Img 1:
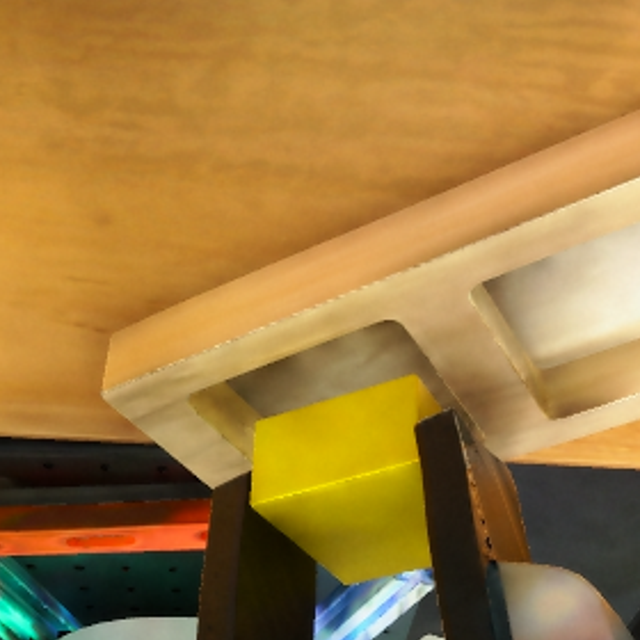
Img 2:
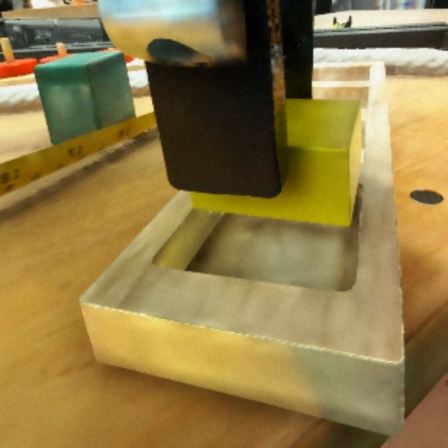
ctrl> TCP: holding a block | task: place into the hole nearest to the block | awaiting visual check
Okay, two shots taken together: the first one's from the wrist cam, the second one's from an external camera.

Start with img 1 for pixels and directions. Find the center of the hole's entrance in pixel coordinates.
x=340, y=419
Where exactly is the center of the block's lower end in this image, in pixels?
x=376, y=446
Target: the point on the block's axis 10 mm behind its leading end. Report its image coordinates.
x=378, y=499
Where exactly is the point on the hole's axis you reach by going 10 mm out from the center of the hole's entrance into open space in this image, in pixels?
x=342, y=469
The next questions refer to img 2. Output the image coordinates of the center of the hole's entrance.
x=269, y=219
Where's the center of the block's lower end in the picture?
x=283, y=183
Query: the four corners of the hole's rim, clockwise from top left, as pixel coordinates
x=220, y=174, x=364, y=183, x=354, y=296, x=146, y=265
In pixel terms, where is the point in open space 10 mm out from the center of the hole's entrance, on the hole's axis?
x=266, y=178
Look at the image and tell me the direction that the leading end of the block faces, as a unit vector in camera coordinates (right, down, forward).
[0.09, 0.92, 0.37]
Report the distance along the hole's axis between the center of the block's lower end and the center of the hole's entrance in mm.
6.1 mm
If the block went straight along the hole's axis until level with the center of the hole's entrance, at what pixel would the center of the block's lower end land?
x=284, y=207
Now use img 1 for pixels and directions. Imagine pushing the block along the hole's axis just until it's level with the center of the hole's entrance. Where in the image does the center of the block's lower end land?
x=374, y=416
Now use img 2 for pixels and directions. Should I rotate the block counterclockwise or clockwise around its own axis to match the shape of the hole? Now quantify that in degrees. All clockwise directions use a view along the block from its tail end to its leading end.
1 degree counterclockwise
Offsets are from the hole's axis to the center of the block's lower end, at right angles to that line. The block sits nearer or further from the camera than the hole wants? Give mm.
Further, 4.7 mm.
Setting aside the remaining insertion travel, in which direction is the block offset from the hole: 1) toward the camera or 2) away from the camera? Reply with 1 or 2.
2
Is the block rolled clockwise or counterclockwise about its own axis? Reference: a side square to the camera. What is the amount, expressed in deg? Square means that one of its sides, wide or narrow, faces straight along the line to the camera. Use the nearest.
16 degrees clockwise
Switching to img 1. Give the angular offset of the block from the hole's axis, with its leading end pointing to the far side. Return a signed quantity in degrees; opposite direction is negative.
-1
